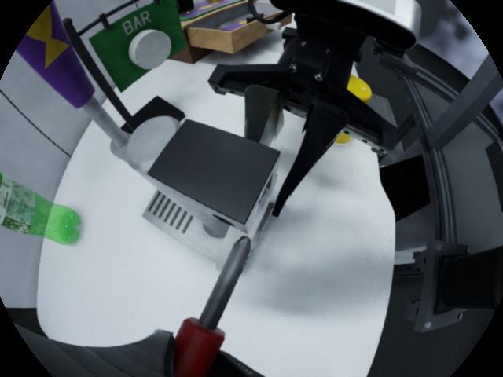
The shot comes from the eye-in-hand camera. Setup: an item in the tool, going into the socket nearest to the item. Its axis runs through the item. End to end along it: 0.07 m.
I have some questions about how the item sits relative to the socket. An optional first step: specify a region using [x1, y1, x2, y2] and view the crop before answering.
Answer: [190, 180, 330, 320]
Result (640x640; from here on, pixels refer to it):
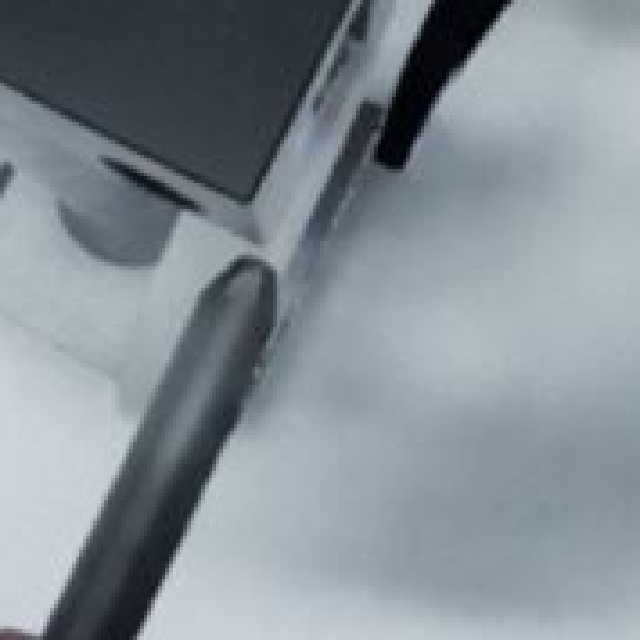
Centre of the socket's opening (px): [155, 181]
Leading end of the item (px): [258, 264]
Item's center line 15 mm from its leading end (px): [180, 441]
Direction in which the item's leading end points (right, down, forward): [0.37, -0.78, 0.50]
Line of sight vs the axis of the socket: 83.8°
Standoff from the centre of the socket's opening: 2 mm
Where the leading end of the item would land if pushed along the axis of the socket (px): [268, 244]
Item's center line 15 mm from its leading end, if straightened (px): [172, 435]
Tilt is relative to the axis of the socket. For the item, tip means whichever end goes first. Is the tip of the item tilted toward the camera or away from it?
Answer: away
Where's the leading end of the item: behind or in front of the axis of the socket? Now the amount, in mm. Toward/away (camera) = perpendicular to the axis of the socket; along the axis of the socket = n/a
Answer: 3 mm behind
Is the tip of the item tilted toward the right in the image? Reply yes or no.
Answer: no
